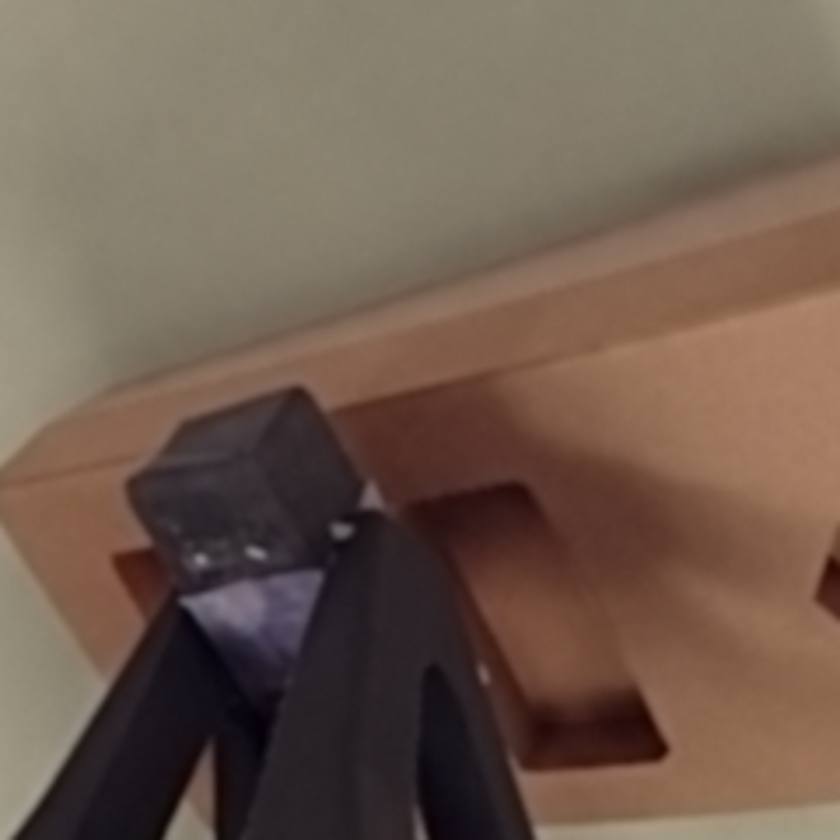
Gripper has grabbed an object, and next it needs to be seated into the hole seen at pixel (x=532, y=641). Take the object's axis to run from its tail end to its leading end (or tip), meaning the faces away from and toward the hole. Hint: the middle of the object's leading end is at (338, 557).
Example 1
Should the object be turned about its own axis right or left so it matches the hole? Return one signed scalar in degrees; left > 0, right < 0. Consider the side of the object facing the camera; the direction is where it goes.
0
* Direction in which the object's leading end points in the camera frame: [0.30, -0.43, 0.85]
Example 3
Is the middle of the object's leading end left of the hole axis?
Yes
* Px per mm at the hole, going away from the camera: 6.0
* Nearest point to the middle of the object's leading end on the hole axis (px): (494, 729)
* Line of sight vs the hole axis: 46°
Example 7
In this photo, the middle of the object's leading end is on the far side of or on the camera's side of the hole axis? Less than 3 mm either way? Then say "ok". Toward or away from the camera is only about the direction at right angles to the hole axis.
Camera's side
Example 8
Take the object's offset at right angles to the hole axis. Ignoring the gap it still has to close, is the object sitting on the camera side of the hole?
Yes
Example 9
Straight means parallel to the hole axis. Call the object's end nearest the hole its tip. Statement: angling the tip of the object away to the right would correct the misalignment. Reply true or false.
true
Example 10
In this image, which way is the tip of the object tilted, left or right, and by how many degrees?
Left, 5 degrees
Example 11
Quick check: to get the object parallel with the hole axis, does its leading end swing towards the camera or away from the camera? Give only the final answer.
Towards
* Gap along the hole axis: 14.6 mm
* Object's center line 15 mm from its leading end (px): (290, 653)
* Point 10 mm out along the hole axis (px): (507, 700)
